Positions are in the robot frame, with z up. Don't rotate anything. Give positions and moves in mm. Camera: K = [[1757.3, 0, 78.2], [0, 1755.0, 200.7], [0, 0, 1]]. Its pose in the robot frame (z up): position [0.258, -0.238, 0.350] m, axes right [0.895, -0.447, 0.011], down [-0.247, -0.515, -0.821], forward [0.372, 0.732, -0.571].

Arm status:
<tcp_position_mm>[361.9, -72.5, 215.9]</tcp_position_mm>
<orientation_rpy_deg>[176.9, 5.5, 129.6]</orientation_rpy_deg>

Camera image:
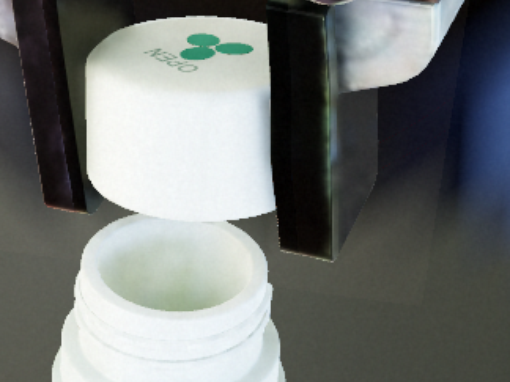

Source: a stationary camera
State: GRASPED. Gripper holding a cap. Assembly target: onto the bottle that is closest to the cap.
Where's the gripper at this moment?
[361.9, -72.5, 215.9]
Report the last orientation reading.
[176.9, 5.5, 129.6]
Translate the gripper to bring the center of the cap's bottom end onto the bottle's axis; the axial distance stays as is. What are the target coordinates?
[356.9, -75.3, 215.9]
